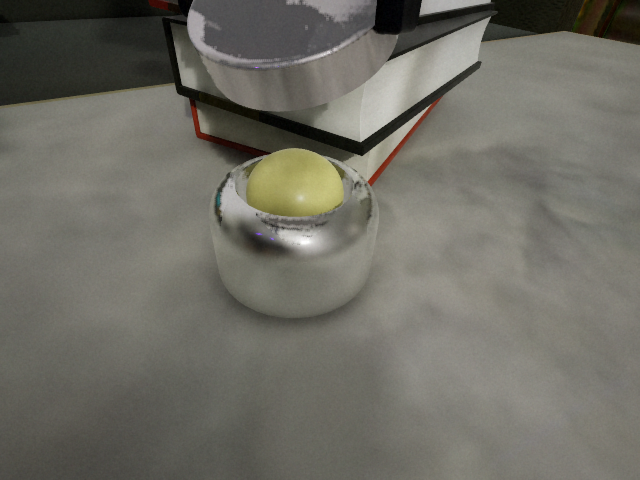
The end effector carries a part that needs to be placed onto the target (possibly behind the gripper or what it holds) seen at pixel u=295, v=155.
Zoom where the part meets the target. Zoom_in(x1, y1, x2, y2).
zoom_in(130, 0, 480, 350)
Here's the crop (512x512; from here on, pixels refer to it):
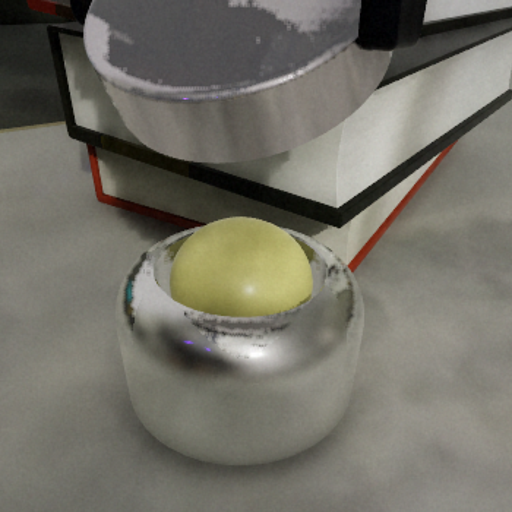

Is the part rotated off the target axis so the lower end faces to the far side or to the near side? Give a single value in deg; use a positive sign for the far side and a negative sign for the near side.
23

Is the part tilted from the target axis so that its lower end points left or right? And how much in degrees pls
right, 14°

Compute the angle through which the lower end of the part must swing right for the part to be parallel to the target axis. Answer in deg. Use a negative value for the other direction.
-14

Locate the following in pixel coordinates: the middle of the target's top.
(241, 226)

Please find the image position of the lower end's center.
(248, 56)

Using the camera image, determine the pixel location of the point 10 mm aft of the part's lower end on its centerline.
(237, 11)

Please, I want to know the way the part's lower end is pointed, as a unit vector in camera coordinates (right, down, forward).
[0.18, 0.43, 0.88]

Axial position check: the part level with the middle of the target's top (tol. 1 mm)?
no

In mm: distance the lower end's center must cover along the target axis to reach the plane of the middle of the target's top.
41.5 mm

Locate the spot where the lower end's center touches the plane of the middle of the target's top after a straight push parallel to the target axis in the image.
(247, 227)
